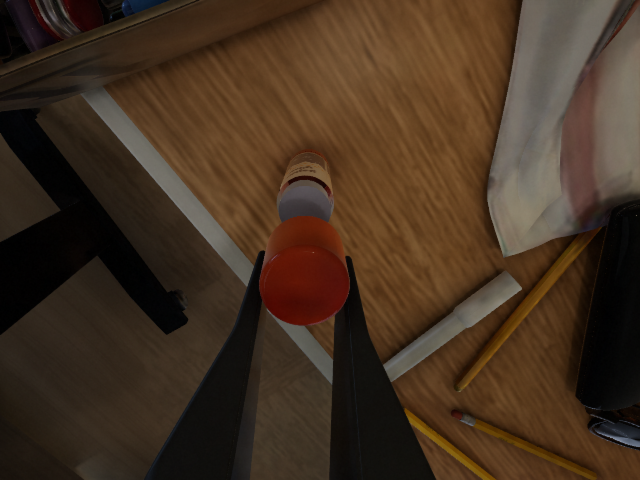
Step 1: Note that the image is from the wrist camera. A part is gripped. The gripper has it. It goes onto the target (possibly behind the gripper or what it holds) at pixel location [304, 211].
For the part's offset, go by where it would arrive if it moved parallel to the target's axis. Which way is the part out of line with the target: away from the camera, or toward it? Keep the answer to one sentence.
It is out of line away from the camera.
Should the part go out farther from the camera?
No
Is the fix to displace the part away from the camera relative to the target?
No
